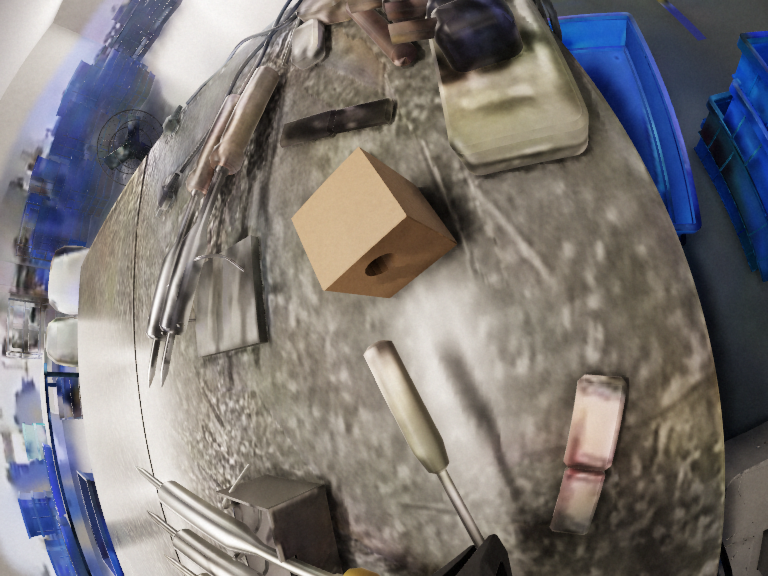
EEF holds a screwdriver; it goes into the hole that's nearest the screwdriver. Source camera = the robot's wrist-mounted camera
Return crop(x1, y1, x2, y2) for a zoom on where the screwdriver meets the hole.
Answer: crop(210, 210, 470, 470)
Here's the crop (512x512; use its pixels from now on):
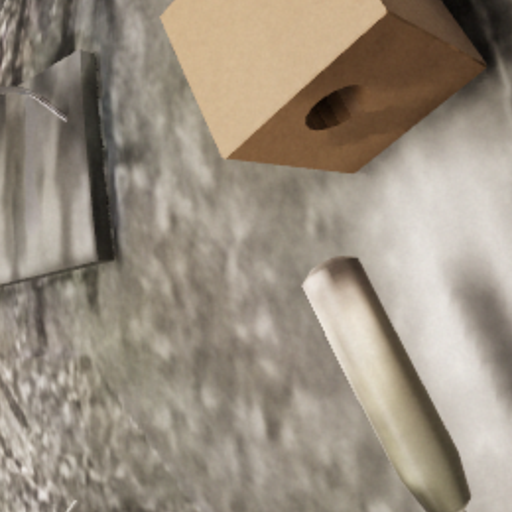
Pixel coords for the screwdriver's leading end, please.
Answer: [326, 264]
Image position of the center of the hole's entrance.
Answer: [338, 108]
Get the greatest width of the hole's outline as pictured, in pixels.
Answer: 73 px
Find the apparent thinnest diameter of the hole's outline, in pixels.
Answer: 32 px
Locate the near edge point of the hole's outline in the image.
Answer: [332, 92]
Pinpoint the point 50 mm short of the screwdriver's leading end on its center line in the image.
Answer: [429, 465]
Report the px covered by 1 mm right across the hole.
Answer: 4.3
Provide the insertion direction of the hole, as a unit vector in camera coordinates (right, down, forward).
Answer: [-0.45, -0.81, 0.38]
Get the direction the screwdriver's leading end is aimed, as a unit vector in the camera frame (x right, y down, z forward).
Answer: [-0.44, -0.84, 0.32]
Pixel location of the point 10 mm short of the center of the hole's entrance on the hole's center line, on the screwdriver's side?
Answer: [358, 143]
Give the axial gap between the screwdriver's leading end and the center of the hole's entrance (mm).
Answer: 29.5 mm
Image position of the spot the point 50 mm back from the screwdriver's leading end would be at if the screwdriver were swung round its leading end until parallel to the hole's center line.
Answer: [433, 465]
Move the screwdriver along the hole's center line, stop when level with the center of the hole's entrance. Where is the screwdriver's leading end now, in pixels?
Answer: [272, 157]
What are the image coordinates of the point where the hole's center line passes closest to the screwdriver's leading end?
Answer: [399, 216]
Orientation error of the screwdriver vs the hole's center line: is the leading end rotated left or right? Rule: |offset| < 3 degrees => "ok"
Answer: ok
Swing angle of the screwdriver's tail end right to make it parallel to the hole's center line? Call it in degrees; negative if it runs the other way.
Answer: 1
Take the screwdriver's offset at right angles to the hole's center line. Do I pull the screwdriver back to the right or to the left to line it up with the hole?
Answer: right
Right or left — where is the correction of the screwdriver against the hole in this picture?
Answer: Right
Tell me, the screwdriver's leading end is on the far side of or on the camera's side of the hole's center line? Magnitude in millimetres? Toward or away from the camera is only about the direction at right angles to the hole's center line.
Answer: far side, 6.5 mm
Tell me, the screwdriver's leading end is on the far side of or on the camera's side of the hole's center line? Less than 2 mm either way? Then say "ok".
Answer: far side
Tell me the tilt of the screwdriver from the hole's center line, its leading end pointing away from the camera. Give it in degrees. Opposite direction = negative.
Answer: -3
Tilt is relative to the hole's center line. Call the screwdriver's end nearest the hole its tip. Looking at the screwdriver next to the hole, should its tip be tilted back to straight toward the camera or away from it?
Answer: Its tip should be tilted back away from the camera.
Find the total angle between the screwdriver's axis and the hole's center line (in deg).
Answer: 4 degrees
